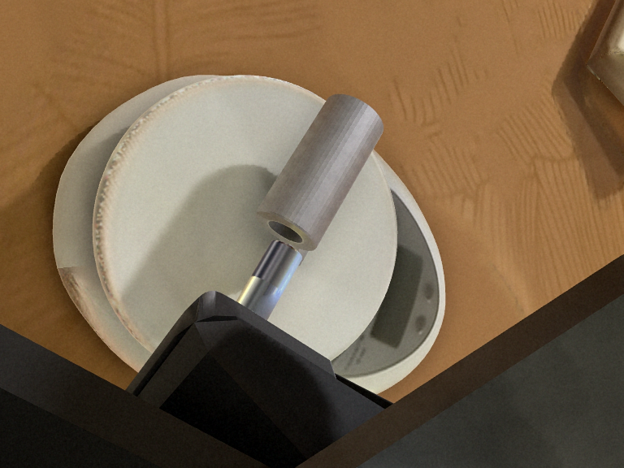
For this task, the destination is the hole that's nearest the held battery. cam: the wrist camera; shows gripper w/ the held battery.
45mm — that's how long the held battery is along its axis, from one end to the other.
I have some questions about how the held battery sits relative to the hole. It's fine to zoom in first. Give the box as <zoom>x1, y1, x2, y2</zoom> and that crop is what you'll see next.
<zoom>220, 180, 360, 320</zoom>
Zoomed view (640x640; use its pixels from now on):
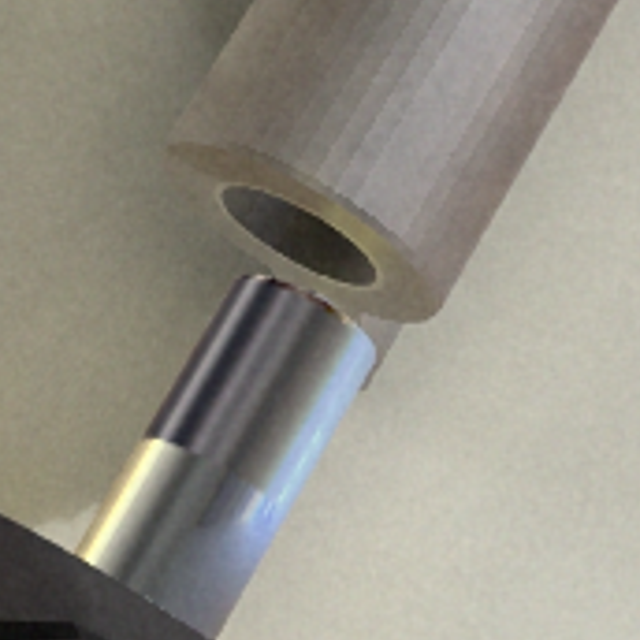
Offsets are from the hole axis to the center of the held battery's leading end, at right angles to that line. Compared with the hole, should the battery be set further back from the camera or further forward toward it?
Further back
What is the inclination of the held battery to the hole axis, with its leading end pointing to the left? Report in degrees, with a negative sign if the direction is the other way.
0.7
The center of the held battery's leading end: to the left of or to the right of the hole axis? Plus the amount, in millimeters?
3.0 mm right
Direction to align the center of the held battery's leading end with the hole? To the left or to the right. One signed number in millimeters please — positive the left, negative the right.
3.0
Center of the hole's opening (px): [297, 235]
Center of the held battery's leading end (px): [314, 299]
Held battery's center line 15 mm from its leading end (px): [191, 510]
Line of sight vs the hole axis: 73.6 deg
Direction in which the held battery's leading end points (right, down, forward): [0.47, -0.83, 0.31]
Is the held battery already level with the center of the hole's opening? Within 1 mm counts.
No
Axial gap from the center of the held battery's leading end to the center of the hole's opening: 5.4 mm
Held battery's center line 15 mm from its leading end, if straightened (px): [189, 509]
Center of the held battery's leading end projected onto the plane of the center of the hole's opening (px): [357, 227]
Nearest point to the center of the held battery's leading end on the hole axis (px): [256, 304]
